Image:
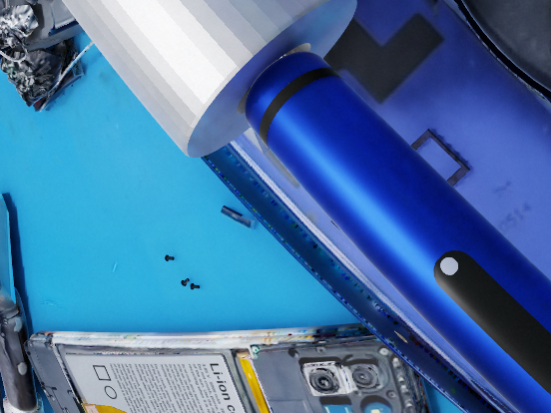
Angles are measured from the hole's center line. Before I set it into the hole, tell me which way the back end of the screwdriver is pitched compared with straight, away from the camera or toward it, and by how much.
Toward the camera by 20°
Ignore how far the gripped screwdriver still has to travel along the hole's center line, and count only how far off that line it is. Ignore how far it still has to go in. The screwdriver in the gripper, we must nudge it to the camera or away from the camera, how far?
Away from the camera, 3.0 mm.
